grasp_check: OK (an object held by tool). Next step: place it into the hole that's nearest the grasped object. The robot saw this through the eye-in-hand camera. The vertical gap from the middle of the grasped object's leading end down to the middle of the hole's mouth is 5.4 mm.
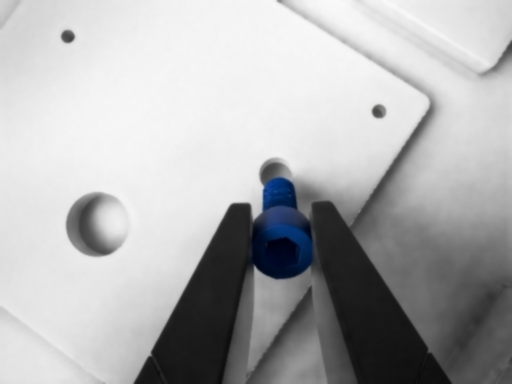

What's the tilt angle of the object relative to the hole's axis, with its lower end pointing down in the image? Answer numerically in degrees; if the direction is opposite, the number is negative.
-29
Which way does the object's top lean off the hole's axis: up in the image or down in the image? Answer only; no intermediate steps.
Down
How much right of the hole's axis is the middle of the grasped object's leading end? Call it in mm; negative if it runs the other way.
0.6
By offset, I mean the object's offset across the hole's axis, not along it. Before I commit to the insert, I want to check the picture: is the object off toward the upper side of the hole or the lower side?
It's off toward the lower side in the picture.
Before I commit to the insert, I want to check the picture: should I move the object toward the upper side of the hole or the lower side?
Move it toward the upper side in the picture.
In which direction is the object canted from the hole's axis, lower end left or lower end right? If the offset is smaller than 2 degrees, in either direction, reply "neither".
neither
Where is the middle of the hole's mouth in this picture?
(276, 174)
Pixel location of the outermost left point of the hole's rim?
(259, 174)
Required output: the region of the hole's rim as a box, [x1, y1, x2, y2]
[259, 157, 293, 191]
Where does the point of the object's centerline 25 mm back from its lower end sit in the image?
(281, 244)
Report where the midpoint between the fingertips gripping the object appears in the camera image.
(276, 216)
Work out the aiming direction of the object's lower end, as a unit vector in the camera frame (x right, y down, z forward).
[0.03, -0.43, 0.90]
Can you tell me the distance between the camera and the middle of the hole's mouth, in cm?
11.4 cm
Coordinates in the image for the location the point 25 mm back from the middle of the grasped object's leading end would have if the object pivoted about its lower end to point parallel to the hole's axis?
(279, 181)
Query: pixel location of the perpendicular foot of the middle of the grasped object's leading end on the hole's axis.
(276, 171)
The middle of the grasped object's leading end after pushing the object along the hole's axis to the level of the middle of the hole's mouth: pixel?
(278, 192)
